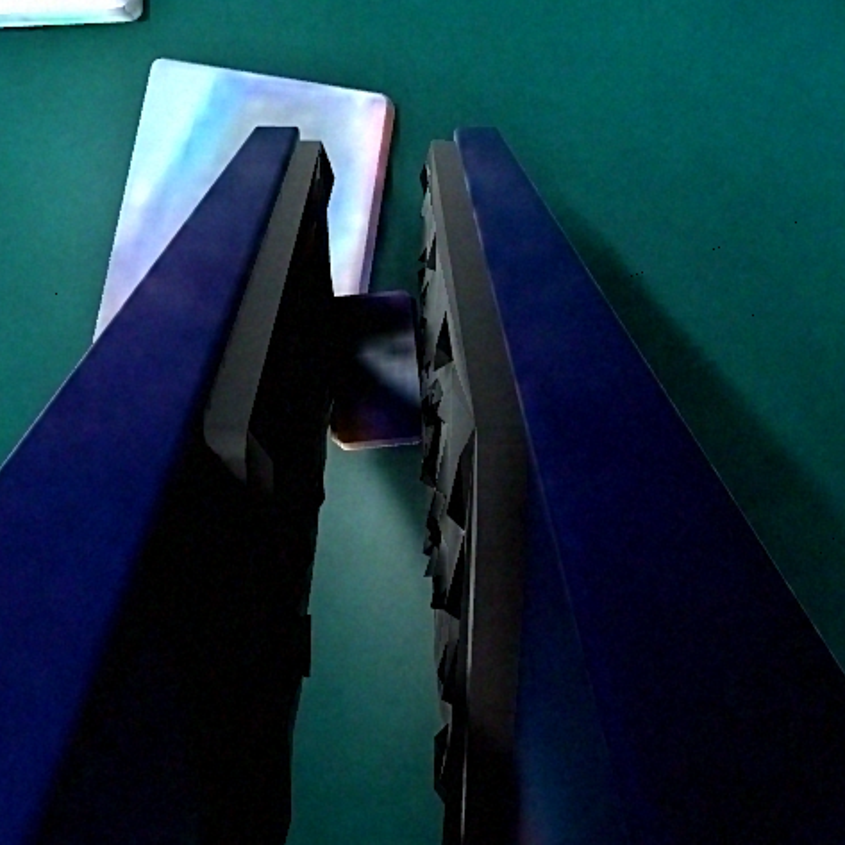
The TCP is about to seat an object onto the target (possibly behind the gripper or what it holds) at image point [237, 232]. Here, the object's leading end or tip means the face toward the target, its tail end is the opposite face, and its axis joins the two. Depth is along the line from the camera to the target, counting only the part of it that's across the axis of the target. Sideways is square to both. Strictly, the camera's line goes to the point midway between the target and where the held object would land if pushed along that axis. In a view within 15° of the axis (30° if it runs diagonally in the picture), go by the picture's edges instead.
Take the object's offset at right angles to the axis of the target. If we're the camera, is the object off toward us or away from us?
toward us

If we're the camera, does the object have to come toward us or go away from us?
away from us

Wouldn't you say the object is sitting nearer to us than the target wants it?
Yes

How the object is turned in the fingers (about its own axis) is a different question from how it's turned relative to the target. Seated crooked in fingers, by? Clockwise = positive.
-5.6°

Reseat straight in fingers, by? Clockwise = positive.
+5.6°

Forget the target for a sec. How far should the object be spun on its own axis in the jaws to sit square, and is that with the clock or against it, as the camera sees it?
5.6 degrees with the clock

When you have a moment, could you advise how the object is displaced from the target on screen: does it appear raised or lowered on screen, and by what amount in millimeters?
Lowered, 5.2 mm

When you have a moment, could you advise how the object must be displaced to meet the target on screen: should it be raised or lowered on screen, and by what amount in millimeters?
Raised, 5.2 mm

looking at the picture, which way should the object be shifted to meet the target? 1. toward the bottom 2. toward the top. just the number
2

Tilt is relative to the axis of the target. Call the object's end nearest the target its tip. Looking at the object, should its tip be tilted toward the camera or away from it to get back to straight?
toward

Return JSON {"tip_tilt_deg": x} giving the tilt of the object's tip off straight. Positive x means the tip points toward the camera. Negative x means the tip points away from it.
{"tip_tilt_deg": -8.1}

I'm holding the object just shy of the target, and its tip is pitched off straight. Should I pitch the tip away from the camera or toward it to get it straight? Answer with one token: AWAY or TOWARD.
TOWARD

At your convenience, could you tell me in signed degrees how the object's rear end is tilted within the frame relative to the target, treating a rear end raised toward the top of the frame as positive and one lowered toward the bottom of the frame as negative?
+6.6°

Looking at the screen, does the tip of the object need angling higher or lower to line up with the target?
Higher

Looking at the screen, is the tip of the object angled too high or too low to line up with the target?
Too low
